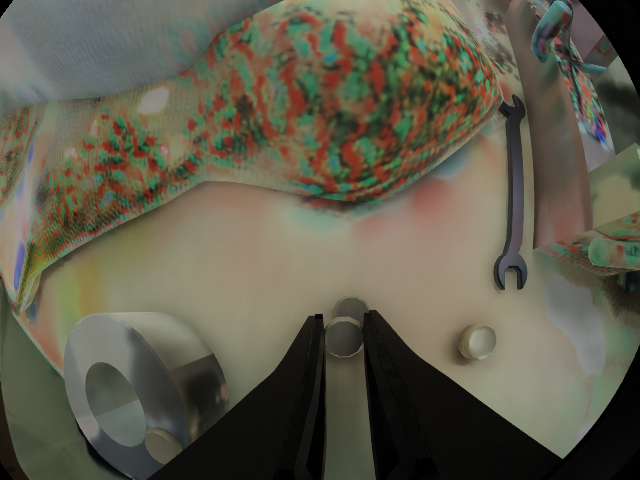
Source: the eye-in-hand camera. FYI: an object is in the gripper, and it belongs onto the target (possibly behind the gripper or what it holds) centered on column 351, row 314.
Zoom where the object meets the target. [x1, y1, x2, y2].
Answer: [280, 270, 410, 400]
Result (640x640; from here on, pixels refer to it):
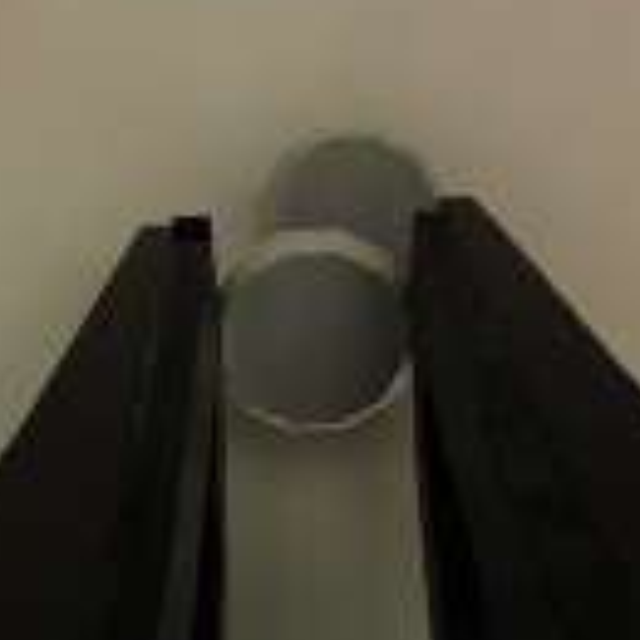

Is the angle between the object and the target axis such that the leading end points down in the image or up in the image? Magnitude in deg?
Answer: 8° up

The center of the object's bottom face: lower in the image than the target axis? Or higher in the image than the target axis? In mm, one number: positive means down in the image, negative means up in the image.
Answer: 8

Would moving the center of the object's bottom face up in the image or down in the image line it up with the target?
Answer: Up

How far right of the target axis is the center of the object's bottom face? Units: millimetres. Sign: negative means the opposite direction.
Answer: -3
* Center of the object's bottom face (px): (313, 324)
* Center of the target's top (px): (353, 220)
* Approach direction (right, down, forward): [0.07, 0.21, 0.98]
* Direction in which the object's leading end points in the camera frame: [0.06, 0.07, 1.00]

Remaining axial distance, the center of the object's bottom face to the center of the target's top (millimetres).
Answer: Hard to tell when looking along the axis: probably 0 to 12 mm. A look from the side would settle it.
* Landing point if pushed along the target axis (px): (311, 313)
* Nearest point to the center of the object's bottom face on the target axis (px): (357, 225)
